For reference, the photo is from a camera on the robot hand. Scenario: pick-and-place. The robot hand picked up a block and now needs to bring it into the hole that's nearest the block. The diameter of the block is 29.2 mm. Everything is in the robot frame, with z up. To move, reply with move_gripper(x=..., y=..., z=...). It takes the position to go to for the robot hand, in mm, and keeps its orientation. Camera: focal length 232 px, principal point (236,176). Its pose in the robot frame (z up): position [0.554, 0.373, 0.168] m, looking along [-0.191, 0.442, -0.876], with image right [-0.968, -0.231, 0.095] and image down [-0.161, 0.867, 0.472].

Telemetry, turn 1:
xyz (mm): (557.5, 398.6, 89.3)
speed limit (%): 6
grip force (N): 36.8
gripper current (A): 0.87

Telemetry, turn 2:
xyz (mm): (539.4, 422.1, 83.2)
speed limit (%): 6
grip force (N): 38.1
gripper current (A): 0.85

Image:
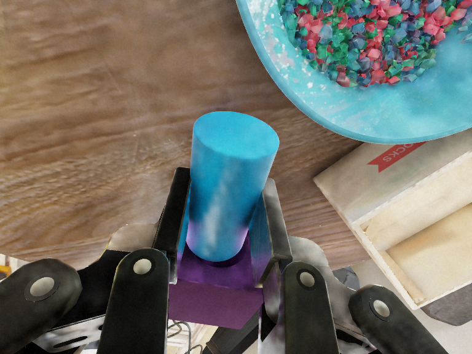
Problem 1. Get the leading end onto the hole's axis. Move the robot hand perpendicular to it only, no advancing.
move_gripper(x=536.5, y=421.7, z=81.8)
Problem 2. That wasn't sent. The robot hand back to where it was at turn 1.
move_gripper(x=557.5, y=398.6, z=89.3)
